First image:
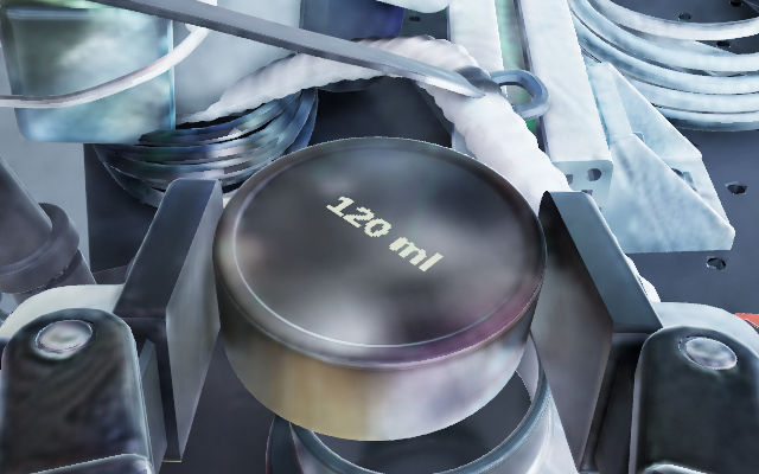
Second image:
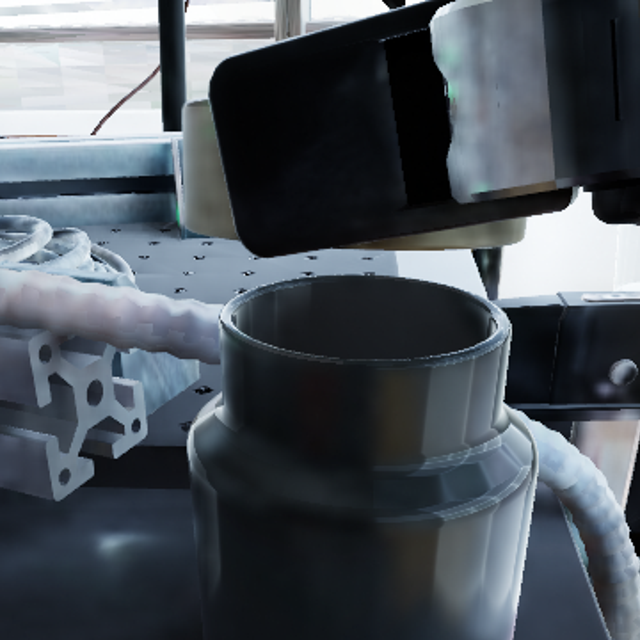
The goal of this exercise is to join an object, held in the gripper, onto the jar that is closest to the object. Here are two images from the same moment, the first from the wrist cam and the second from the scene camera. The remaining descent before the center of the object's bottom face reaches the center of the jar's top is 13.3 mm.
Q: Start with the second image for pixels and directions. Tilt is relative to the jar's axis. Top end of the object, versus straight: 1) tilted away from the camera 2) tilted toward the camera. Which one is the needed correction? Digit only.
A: 2
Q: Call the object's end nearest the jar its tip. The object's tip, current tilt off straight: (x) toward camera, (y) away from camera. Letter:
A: x
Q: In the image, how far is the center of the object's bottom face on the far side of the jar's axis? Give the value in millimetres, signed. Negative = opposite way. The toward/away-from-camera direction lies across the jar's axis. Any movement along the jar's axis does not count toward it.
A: -5.3
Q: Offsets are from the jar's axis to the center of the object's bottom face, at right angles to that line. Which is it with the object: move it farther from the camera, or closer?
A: Move it farther from the camera, 5.3 mm.
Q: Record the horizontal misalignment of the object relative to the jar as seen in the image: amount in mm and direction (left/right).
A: 2.0 mm left
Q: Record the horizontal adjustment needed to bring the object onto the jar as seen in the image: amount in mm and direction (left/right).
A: 2.0 mm right
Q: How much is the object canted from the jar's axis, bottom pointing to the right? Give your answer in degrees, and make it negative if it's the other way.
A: -2
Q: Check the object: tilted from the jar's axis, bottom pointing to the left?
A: Yes
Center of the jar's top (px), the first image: (416, 361)
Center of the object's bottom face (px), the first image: (376, 309)
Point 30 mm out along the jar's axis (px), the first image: (405, 230)
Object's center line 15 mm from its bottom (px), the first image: (382, 238)
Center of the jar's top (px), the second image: (361, 310)
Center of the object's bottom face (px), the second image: (350, 232)
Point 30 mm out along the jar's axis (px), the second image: (368, 101)
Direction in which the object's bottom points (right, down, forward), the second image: [-0.02, 0.92, 0.39]
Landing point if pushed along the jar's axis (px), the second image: (348, 321)
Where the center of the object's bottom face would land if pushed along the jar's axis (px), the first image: (382, 362)
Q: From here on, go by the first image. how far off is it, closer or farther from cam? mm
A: farther, 0.6 mm
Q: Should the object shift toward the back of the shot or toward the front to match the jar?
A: Toward the front
